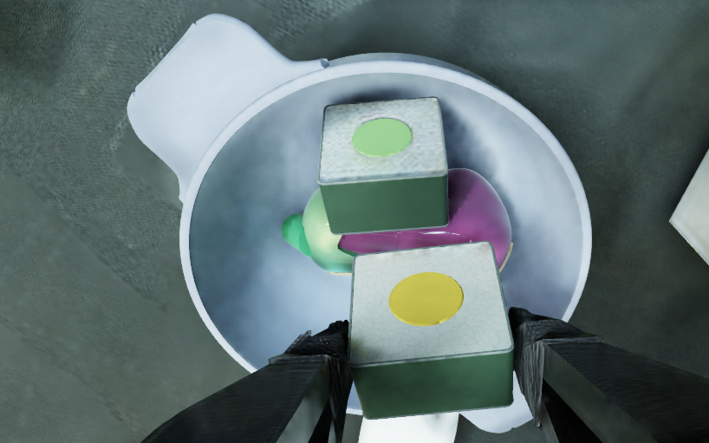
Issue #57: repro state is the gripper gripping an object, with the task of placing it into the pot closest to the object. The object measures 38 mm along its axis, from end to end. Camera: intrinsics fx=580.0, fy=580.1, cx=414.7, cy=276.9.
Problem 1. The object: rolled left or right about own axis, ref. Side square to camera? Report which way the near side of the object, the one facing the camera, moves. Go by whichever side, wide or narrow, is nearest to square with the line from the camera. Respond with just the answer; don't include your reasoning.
Left

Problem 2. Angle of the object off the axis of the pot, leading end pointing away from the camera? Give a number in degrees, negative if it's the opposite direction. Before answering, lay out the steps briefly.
Leading end at (425, 276)
30 mm back along its center line: (432, 360)
If it were straight, that would be at (432, 344)
The difference has a component of 17.8 px away from the camera
At about 3.23 px/mm, that's 17.8 / 3.23 = 5.5 mm
Its back end leans asin(5.5 / 30) = 11° that way, so its leading end points towards the camera
Final answer: -11

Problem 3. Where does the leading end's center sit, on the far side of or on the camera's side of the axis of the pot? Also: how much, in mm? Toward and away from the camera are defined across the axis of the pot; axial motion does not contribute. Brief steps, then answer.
Leading end at (425, 276), pot at (389, 271)
Gap along the axis ≈ 5.1 mm
Pushed straight in, it lands at (425, 266)
Its miss has a component of 3.4 px towards the camera
Scale that way ≈ 2.96 px/mm
Offset = 3.4 / 2.96 = 1.1 mm
Final answer: Camera's side, 1.1 mm

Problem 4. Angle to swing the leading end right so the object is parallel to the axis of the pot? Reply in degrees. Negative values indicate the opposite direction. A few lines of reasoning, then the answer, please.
Leading end at (425, 276)
30 mm back along its center line: (432, 360)
If it were straight, that would be at (432, 344)
The difference has a component of 0.2 px right
At about 4.18 px/mm, that's 0.2 / 4.18 = 0.0 mm
Its back end leans asin(0.0 / 30) = 0° that way
Final answer: 0

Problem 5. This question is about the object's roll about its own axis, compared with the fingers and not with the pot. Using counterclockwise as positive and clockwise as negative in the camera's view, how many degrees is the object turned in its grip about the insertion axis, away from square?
+5°

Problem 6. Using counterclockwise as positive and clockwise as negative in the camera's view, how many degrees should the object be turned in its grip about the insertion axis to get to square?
-5°

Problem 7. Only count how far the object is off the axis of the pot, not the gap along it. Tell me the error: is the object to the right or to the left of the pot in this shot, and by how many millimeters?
To the right, 10.2 millimeters

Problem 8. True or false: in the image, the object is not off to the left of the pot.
True
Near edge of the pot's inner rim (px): (377, 71)
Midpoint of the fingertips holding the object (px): (428, 325)
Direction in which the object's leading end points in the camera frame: [-0.04, -0.68, 0.73]
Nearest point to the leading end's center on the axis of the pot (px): (389, 281)
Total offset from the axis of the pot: 10.2 mm
